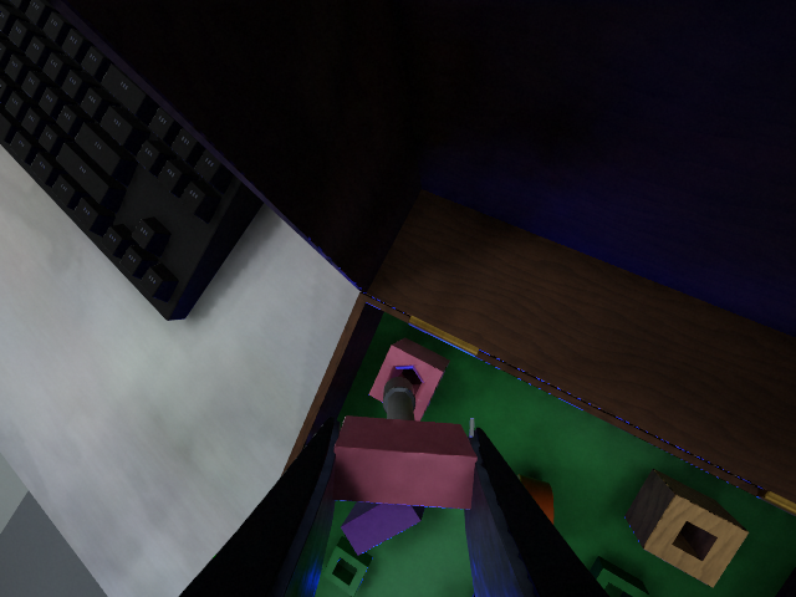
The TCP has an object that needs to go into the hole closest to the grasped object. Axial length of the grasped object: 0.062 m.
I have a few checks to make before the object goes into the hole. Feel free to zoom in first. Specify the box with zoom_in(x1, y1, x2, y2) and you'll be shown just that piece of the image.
zoom_in(320, 300, 480, 460)
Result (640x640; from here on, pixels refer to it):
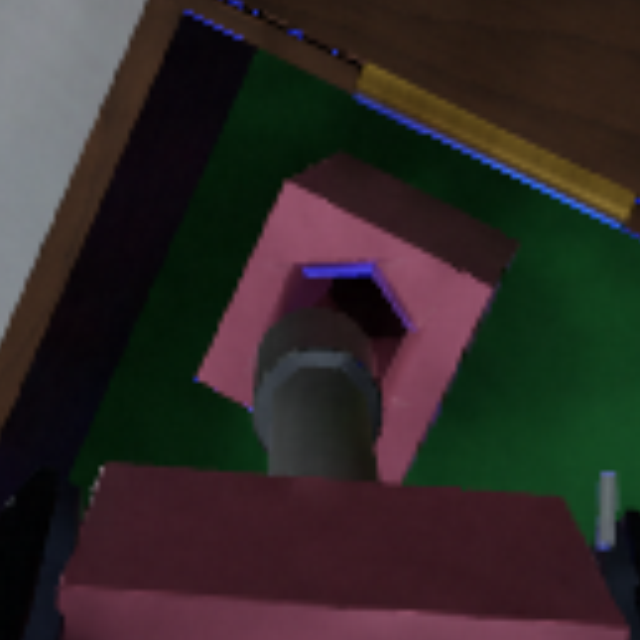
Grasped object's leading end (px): (315, 365)
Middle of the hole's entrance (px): (340, 335)
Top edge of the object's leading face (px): (315, 305)
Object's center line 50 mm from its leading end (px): (330, 607)
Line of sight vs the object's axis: 17°
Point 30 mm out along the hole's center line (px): (262, 420)
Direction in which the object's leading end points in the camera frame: [-0.02, -0.03, 1.00]
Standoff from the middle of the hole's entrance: 23 mm
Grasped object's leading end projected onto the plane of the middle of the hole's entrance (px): (367, 308)
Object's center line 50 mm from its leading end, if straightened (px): (108, 589)

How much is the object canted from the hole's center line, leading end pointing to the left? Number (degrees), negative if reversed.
16

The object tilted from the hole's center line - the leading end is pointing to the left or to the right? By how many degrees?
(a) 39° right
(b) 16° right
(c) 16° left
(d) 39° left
c

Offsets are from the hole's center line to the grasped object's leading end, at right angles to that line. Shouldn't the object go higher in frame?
No
